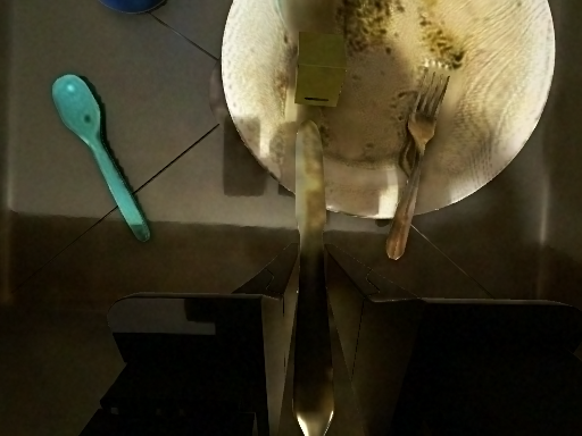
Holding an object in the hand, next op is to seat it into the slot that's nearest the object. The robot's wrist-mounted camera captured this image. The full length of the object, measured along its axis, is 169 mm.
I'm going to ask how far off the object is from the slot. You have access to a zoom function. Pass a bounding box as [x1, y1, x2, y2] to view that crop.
[240, 20, 380, 160]
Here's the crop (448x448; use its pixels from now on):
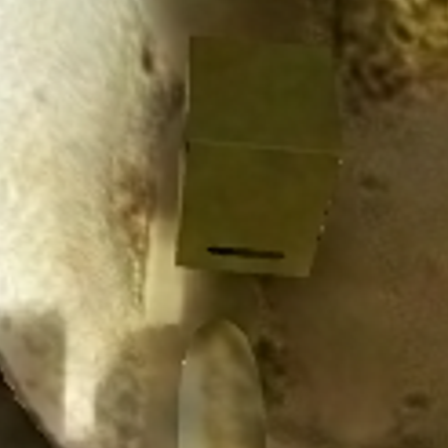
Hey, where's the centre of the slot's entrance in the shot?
[246, 253]
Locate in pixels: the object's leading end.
[219, 319]
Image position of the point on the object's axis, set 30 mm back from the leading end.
[220, 425]
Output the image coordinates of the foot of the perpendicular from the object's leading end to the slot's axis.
[248, 324]
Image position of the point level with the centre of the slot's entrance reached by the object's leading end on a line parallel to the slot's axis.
[219, 248]
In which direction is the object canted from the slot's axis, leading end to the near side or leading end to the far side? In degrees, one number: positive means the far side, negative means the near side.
0
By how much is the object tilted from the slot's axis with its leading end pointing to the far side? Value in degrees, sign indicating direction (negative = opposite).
0
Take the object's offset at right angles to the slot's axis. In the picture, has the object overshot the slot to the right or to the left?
It has overshot to the left.
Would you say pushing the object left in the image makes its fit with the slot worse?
Yes
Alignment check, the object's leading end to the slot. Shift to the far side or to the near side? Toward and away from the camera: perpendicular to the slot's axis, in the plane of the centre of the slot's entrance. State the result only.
Far side
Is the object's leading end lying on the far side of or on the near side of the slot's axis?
Near side
